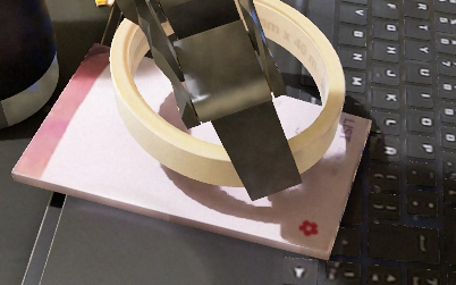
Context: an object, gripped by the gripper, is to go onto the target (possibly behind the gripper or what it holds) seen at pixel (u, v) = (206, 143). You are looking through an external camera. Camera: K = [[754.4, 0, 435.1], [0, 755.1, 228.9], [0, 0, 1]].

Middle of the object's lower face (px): (230, 96)
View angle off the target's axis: 40.0 degrees
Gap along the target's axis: 26.0 mm
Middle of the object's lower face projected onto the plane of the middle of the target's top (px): (230, 134)
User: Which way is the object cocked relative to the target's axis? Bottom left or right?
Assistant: Left
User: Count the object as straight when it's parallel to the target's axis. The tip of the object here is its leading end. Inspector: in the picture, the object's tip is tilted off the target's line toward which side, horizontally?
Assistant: Left
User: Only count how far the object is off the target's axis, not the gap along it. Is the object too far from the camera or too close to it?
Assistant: Too far from the camera, by 5.5 mm.
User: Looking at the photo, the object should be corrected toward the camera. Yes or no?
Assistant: Yes
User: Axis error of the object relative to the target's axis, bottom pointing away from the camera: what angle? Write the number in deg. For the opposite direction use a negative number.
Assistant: 5.0
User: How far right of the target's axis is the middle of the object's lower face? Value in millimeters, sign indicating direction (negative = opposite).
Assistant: 11.1
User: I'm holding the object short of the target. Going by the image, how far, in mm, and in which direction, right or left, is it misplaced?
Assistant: 11.1 mm, right
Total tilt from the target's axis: 5.3 degrees
